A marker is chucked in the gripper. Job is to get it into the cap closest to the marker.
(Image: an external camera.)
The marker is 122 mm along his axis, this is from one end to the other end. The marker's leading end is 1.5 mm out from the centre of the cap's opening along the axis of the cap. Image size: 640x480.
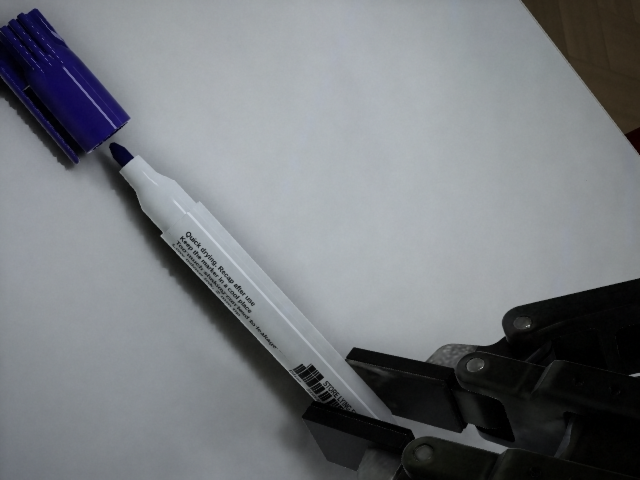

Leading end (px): (110, 143)
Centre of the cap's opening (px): (109, 136)
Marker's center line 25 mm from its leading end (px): (171, 209)
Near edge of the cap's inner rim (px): (109, 135)
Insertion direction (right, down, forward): [-0.61, -0.76, -0.24]
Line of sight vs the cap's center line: 88°
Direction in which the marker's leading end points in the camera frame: [-0.66, -0.74, -0.17]
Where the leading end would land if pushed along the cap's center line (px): (106, 139)
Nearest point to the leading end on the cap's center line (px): (113, 140)
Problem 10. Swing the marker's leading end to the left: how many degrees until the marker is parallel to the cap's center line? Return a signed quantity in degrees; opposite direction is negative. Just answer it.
-2
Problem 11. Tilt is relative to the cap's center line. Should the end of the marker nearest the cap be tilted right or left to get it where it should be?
right
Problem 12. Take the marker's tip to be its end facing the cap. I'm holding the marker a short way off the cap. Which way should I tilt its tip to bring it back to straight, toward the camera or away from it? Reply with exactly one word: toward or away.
toward
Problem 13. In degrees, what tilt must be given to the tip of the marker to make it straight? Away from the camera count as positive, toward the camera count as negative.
-5°
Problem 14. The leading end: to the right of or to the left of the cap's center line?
Left
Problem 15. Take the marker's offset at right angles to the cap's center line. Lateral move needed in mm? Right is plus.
1 mm
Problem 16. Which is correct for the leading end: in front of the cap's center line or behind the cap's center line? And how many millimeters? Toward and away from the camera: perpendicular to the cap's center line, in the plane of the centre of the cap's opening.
Unclear from this view: probably between 9 mm in front and 19 mm behind. I'd look again from closer, or from another side.
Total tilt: 5°
